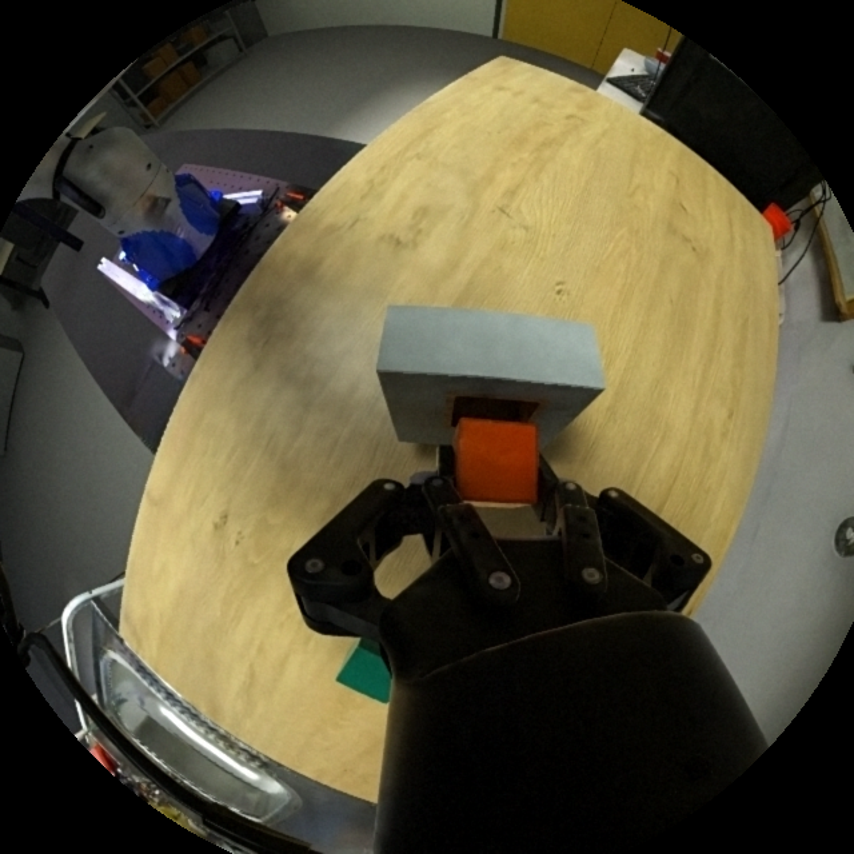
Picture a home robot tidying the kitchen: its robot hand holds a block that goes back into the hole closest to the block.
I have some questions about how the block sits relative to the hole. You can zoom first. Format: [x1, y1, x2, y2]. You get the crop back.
[390, 360, 580, 550]
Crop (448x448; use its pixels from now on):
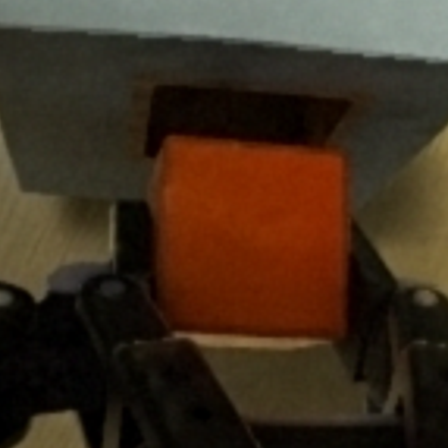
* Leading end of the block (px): (240, 165)
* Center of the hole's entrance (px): (239, 131)
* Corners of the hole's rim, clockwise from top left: (153, 84), (356, 99), (305, 168), (142, 157)
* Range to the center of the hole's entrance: 17.6 cm
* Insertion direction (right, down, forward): [0.08, -0.94, 0.34]
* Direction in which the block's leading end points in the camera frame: [0.09, -0.96, 0.28]
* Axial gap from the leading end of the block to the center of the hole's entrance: 8.3 mm
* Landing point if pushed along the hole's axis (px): (240, 131)
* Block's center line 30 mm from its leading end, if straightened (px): (237, 297)
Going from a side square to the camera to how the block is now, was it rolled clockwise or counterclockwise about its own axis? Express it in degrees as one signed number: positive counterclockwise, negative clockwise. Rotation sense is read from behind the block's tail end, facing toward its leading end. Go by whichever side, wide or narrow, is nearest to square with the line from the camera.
-12
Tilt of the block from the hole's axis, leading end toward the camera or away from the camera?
Toward
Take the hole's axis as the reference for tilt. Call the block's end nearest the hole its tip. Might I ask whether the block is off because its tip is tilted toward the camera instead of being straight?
Yes
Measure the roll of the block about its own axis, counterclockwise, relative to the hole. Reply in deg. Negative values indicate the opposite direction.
-2
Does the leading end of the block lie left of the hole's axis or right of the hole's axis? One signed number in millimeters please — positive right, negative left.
0.2
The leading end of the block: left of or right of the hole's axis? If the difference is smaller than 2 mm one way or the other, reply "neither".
neither
